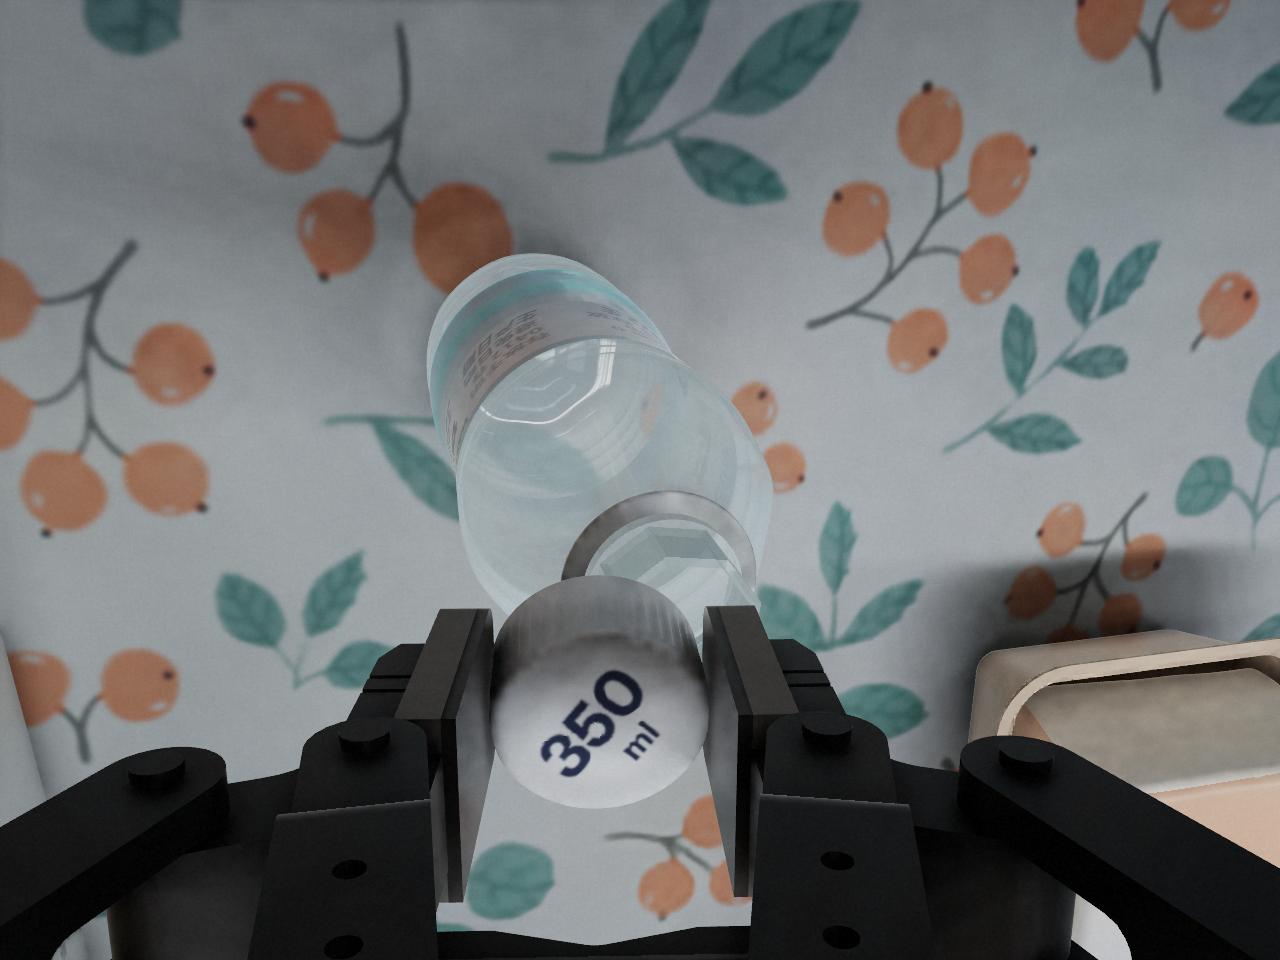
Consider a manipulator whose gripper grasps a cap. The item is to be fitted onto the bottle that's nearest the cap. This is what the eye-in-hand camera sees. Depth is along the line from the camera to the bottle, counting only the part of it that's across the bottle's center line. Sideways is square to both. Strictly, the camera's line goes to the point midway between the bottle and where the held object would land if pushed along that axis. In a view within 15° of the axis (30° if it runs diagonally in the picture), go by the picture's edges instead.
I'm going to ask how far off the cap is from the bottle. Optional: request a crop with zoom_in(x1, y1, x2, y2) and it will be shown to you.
zoom_in(360, 420, 880, 940)
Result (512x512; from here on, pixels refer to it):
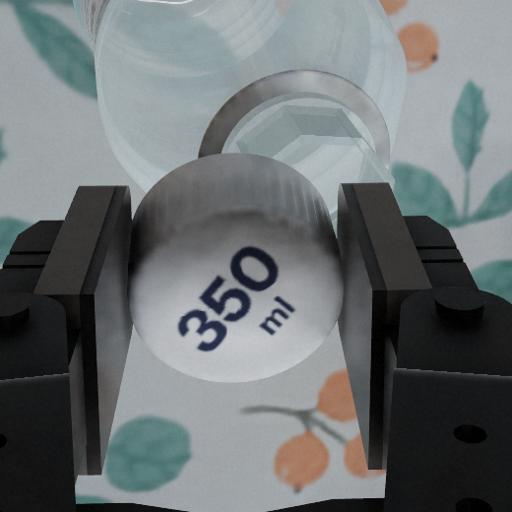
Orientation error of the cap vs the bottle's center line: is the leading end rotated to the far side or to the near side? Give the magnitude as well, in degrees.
Near side, 1°
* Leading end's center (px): (231, 239)
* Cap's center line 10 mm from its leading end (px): (235, 281)
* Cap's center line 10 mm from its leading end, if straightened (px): (245, 276)
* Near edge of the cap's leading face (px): (191, 159)
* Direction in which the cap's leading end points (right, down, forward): [-0.10, -0.43, 0.90]
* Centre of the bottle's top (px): (318, 205)
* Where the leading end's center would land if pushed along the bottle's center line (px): (226, 226)
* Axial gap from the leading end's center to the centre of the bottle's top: 4.0 mm
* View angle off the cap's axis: 35°
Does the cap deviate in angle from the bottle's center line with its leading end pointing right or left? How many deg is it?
Right, 8°
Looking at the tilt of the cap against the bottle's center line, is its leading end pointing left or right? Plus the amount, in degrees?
Right, 8°
